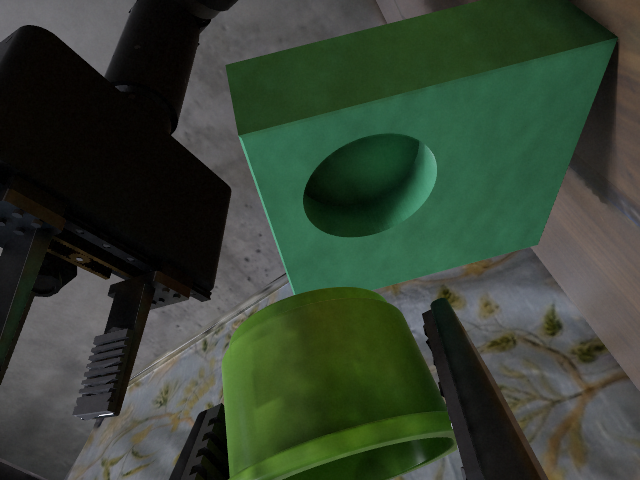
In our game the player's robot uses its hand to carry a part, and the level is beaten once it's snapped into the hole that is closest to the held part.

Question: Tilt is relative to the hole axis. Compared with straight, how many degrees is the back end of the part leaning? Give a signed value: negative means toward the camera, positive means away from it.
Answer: +4.0°
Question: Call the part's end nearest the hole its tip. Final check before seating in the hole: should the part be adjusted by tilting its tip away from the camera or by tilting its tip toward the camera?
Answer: It should be adjusted by tilting its tip 4.0° away from the camera.
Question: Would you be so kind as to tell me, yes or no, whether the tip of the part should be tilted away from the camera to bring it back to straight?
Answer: Yes
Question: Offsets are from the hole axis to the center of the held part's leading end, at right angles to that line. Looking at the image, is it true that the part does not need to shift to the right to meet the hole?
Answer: No
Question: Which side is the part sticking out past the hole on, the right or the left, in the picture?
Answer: left
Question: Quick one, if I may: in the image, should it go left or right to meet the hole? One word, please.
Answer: right
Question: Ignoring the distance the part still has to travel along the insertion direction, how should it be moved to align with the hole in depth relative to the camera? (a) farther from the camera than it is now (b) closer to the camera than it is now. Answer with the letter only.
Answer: a
